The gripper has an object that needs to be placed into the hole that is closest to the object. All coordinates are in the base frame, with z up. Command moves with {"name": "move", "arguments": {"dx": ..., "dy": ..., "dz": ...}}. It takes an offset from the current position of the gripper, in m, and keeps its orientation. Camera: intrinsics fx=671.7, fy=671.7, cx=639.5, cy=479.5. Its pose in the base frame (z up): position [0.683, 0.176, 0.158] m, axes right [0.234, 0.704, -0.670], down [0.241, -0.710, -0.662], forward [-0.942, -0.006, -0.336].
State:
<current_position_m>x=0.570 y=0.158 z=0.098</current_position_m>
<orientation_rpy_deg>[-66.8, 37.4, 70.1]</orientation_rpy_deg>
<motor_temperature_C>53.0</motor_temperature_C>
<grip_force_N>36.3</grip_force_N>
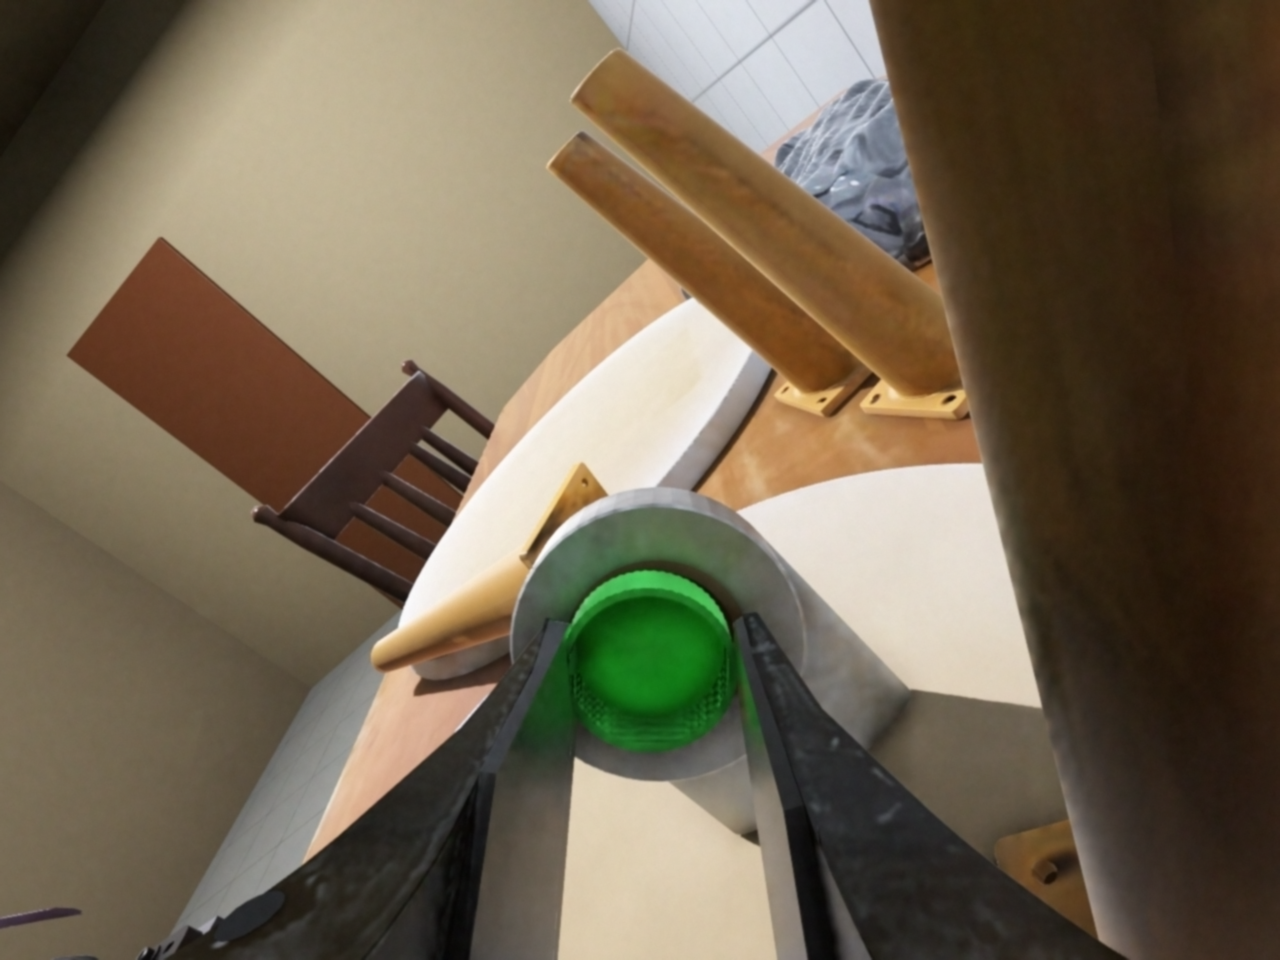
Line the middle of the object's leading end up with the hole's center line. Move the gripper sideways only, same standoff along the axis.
{"name": "move", "arguments": {"dx": 0.001, "dy": -0.001, "dz": -0.003}}
